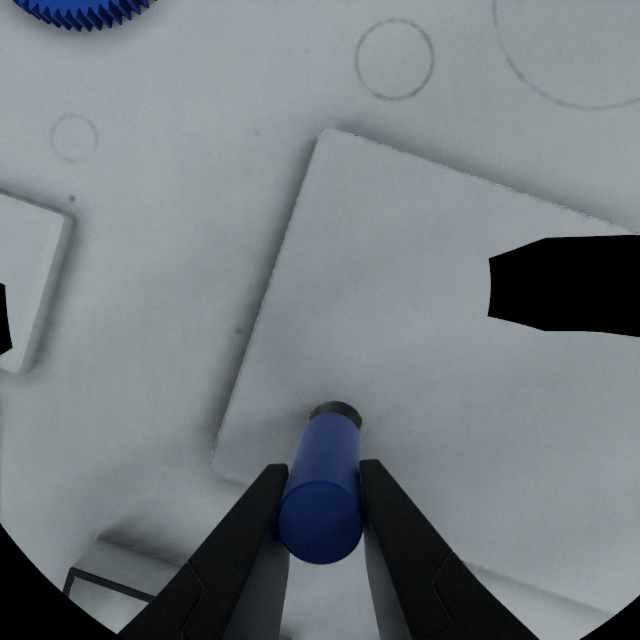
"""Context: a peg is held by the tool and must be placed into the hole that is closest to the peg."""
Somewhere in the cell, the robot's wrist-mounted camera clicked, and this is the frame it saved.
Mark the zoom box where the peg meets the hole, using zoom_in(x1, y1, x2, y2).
zoom_in(240, 330, 430, 520)
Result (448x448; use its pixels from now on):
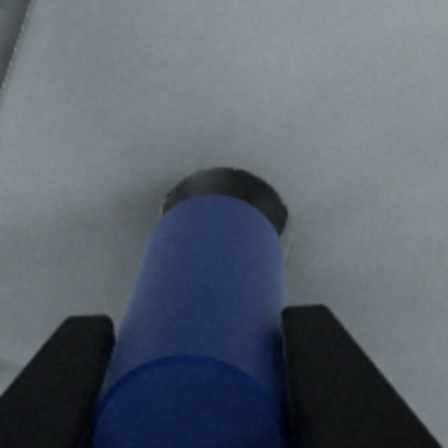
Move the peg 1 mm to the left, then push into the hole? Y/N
No. That move goes the wrong way. Shift the peg 1 mm to the right. Then slide it straight in.
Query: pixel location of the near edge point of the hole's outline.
(228, 168)
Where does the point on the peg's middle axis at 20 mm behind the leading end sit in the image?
(208, 322)
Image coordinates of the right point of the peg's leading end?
(284, 267)
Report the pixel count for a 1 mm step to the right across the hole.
8.1
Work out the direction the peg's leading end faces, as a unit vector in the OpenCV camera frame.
[0.05, -0.09, 0.99]
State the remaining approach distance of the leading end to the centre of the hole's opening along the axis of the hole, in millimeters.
12 mm
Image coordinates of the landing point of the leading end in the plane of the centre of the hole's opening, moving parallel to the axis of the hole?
(216, 231)
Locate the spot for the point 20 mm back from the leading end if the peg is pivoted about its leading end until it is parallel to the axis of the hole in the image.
(209, 322)
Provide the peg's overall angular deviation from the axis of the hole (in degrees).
0 deg
